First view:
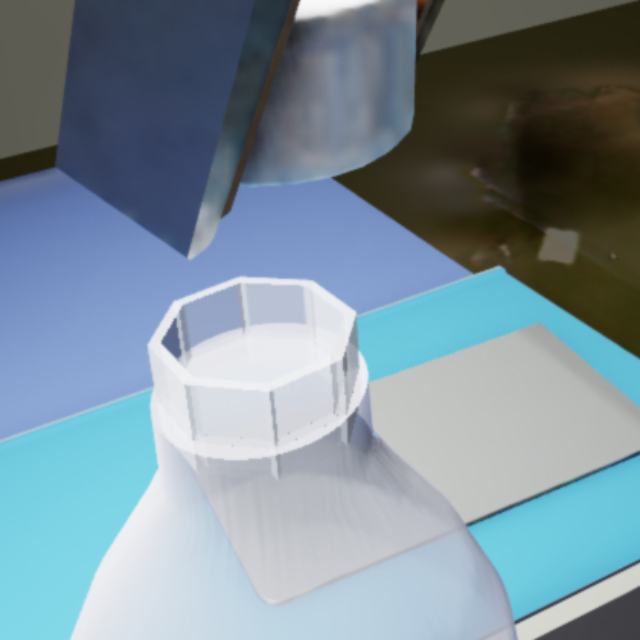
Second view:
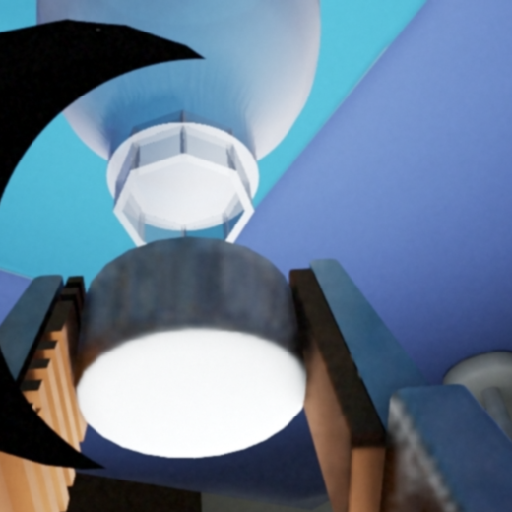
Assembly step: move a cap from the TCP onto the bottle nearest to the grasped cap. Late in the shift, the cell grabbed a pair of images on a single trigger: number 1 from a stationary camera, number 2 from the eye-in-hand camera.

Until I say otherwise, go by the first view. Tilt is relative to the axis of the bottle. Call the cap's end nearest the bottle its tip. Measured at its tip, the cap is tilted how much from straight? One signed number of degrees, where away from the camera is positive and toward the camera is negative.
+2°

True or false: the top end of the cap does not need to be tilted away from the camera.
False

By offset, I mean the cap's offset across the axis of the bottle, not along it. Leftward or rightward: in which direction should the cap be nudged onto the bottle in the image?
Leftward

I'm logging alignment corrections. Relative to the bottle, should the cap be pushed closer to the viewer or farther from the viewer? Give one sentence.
It should be pushed farther from the viewer.

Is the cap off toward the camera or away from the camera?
toward the camera

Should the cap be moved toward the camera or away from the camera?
away from the camera

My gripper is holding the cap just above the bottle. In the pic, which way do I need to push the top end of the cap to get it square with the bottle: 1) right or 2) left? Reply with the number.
2

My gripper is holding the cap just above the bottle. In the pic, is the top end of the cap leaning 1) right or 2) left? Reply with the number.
1

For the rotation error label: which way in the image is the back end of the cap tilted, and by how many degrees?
Right, 3°
